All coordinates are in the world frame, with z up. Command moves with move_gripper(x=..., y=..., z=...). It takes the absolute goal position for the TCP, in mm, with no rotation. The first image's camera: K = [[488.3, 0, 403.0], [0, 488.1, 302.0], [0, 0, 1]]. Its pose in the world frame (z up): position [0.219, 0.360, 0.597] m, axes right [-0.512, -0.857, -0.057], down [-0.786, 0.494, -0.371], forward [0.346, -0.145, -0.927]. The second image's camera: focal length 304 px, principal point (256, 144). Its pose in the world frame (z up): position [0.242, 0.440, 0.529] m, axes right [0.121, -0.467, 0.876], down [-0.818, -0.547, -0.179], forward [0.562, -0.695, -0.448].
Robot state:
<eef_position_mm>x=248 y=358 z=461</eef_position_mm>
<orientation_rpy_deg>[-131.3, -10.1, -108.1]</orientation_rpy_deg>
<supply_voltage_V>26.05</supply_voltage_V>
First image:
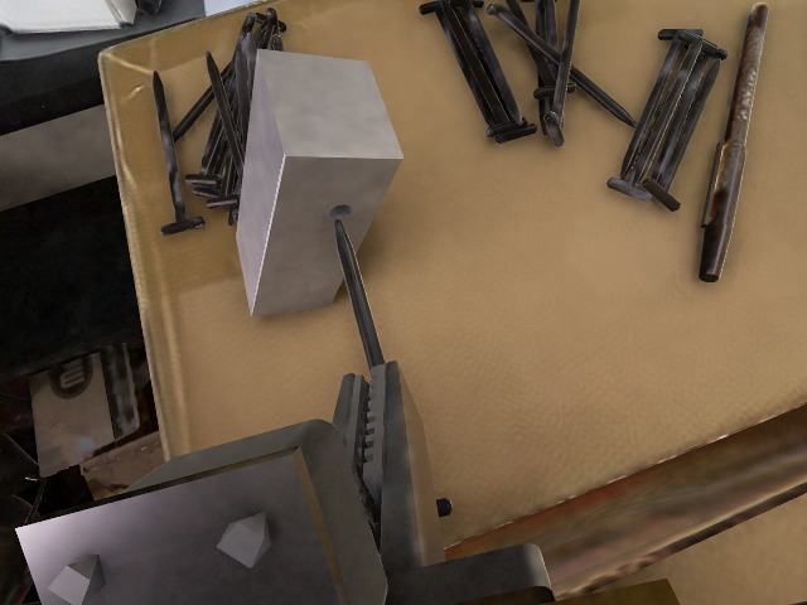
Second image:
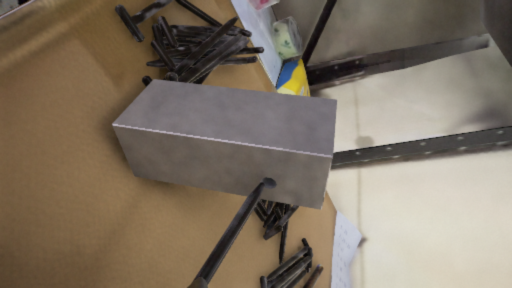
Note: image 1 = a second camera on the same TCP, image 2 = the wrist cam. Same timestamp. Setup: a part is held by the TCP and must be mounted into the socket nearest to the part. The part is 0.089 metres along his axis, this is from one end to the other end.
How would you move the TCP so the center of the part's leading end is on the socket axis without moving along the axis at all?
move_gripper(x=248, y=356, z=462)
